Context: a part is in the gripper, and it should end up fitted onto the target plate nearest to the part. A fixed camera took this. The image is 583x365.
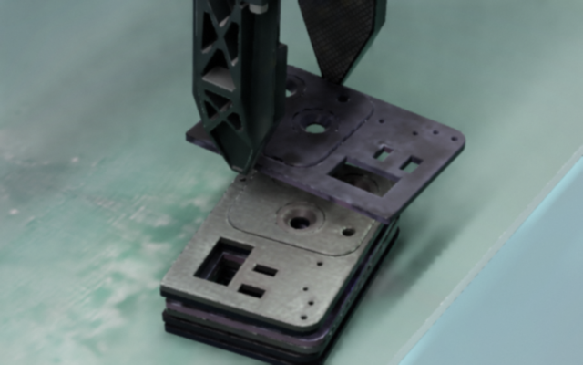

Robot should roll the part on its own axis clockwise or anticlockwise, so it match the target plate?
anticlockwise
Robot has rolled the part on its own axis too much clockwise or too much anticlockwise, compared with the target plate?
clockwise
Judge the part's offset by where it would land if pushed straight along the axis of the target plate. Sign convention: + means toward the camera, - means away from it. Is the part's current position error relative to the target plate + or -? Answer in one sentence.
The error is -.
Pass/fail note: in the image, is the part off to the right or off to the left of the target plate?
Off to the right
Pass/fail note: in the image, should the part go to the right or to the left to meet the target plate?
To the left
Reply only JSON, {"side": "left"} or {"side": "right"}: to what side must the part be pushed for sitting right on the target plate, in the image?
{"side": "left"}
